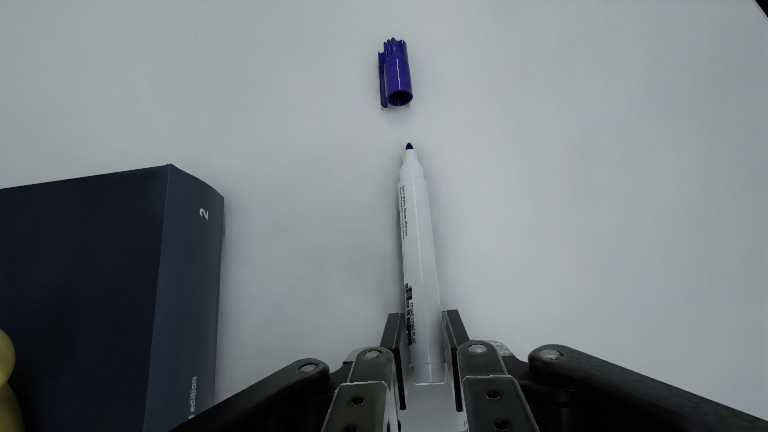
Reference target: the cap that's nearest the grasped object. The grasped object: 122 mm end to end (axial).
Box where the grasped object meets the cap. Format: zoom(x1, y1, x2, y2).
zoom(340, 60, 470, 190)
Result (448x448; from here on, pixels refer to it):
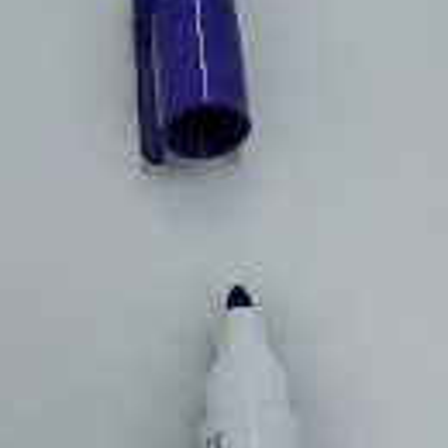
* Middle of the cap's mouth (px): [205, 132]
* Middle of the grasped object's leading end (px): [237, 286]
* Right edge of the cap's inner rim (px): [244, 126]
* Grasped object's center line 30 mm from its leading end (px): [250, 437]
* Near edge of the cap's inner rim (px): [202, 106]
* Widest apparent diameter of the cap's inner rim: 78 px
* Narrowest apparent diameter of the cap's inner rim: 49 px
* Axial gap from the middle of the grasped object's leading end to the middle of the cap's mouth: 0.028 m
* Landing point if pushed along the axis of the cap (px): [222, 142]
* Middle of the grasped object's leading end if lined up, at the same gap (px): [219, 278]
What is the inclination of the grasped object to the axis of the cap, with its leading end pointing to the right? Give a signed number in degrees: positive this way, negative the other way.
+1
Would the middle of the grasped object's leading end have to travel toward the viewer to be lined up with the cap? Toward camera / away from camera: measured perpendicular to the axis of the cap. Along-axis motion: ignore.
Yes
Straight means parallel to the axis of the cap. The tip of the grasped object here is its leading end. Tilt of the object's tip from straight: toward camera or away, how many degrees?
Away, 12°
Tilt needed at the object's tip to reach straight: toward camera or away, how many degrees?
Toward, 12°
